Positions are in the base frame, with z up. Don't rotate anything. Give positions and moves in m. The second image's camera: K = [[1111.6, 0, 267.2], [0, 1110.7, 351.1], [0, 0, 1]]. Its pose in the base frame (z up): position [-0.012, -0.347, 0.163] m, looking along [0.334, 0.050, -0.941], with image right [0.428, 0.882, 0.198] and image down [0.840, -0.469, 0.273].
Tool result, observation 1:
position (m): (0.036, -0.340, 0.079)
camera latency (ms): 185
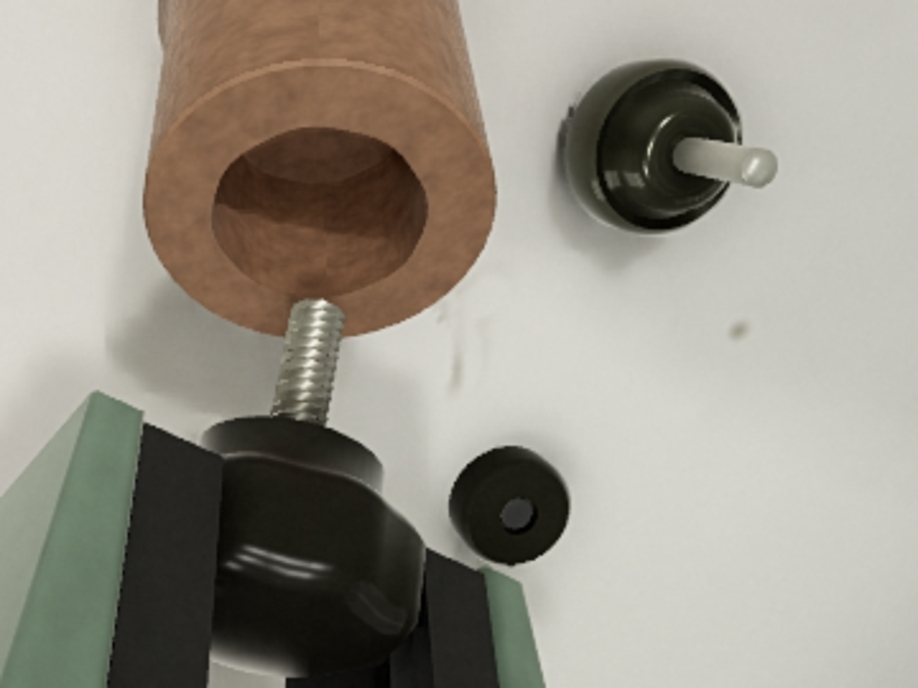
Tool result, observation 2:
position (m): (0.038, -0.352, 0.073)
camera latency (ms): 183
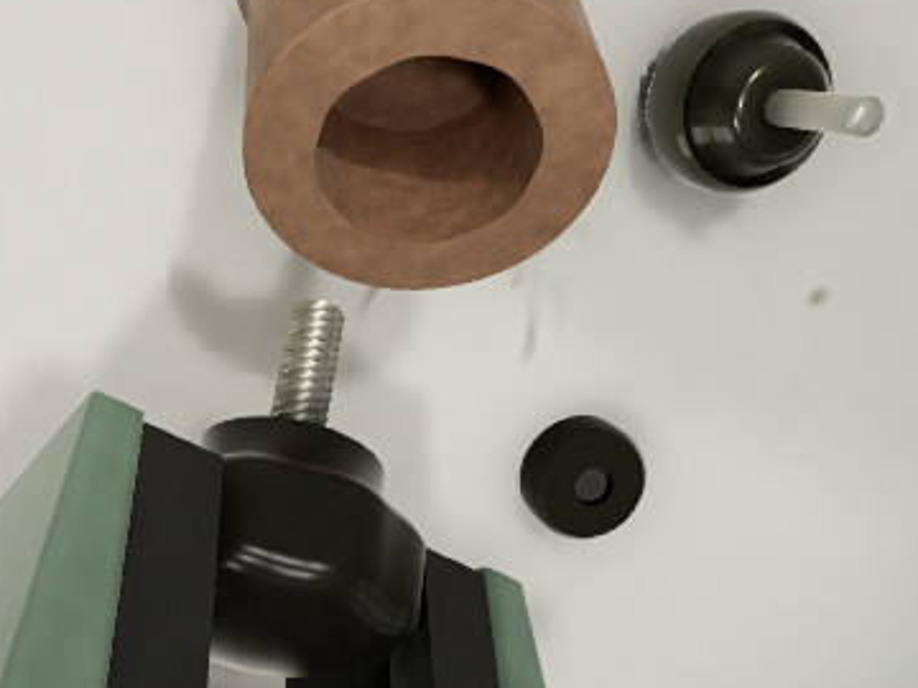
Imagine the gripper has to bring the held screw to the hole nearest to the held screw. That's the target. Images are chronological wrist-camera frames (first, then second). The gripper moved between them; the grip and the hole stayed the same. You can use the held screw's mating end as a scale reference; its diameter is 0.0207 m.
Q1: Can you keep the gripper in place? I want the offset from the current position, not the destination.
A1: (0.000, 0.000, 0.000)

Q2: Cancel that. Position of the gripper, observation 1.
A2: (0.036, -0.340, 0.079)

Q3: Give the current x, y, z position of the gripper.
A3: (0.038, -0.352, 0.073)
